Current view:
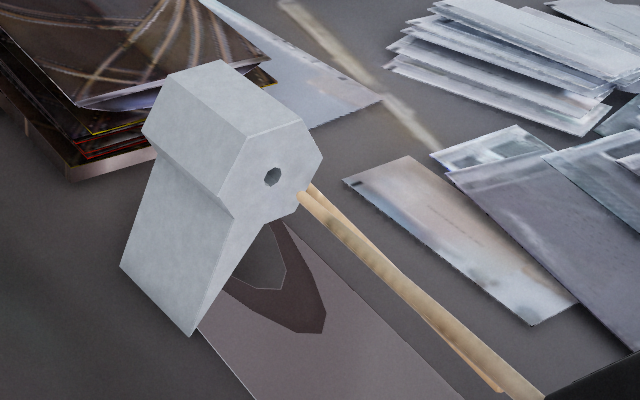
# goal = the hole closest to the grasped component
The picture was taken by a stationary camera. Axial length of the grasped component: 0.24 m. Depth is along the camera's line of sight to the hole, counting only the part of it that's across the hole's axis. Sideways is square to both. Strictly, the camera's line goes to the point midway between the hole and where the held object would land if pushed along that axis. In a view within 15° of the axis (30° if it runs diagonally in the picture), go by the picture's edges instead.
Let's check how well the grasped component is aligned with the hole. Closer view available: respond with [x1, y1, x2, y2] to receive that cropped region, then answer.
[200, 70, 380, 250]
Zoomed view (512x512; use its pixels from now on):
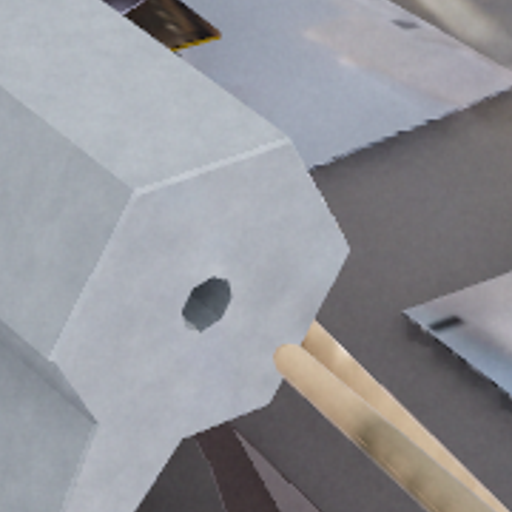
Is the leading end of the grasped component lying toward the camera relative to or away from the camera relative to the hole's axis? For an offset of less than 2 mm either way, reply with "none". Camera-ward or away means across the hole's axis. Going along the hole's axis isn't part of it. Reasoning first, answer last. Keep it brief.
Leading end at [281, 352], hole at [207, 304]
Gap along the axis ≈ 16.0 mm
Pushed straight in, it lands at [181, 273]
Its miss has a component of 39.0 px toward the camera
Scale that way ≈ 6.55 px/mm
Offset = 39.0 / 6.55 = 6.0 mm
So: toward
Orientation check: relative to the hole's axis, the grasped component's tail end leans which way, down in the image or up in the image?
down
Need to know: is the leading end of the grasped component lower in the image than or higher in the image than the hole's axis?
higher
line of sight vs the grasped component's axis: 49 degrees
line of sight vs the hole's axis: 50 degrees
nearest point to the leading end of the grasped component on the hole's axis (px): [306, 383]
